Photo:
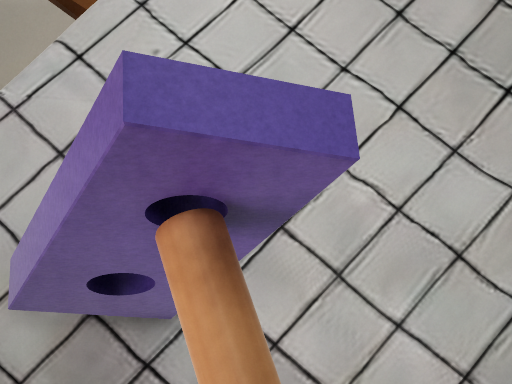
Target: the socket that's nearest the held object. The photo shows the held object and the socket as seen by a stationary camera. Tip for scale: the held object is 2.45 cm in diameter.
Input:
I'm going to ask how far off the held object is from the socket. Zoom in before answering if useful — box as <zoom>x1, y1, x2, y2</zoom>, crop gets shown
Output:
<zoom>0, 74, 310, 384</zoom>
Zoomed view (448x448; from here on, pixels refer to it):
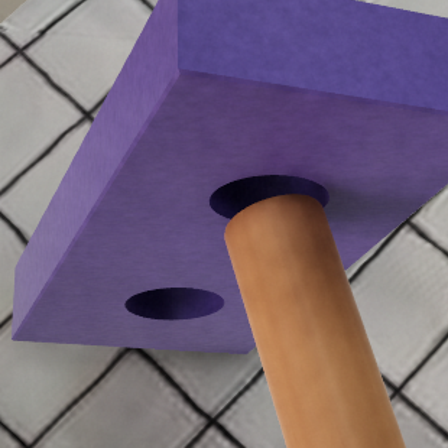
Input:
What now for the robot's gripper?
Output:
Tilt the held object's back end 14° to the left and 5° away from the viewer, pivoting on its leading end. Then slide it straight in.
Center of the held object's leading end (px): (272, 219)
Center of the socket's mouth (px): (269, 200)
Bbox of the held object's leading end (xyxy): [222, 191, 321, 246]
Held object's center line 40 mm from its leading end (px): (321, 371)
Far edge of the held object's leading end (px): (274, 242)
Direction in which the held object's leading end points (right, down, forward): [-0.31, -0.83, 0.47]
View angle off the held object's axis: 63°
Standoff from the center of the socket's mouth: 5 mm
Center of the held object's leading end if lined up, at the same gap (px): (270, 220)
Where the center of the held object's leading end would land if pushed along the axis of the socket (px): (272, 199)
